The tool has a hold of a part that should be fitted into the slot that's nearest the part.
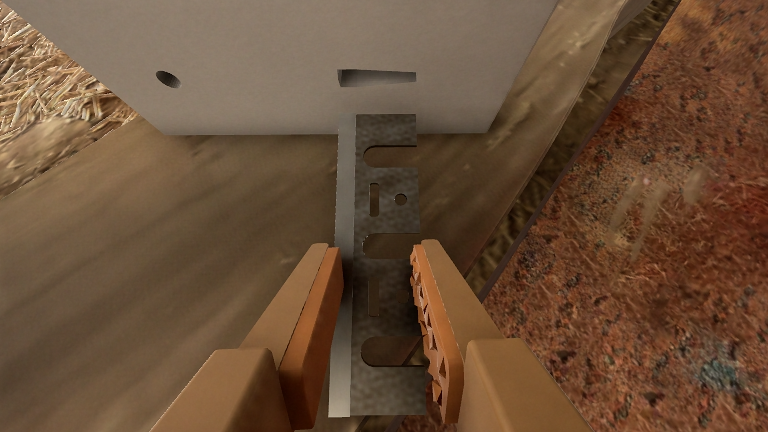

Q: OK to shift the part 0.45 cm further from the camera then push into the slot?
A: No. Tilt the part's rear end 10 deg nearer to the camera, pivoting on its leading end. Then make that move, and slide it straight in.
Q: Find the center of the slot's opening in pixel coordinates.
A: [377, 78]
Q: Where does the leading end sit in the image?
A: [377, 115]
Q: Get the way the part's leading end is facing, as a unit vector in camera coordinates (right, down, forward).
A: [-0.01, -0.98, 0.21]
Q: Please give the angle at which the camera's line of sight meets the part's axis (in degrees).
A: 56
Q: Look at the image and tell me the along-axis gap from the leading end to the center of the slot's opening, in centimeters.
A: 2.20
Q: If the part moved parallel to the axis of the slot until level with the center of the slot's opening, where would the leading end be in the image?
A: [377, 67]
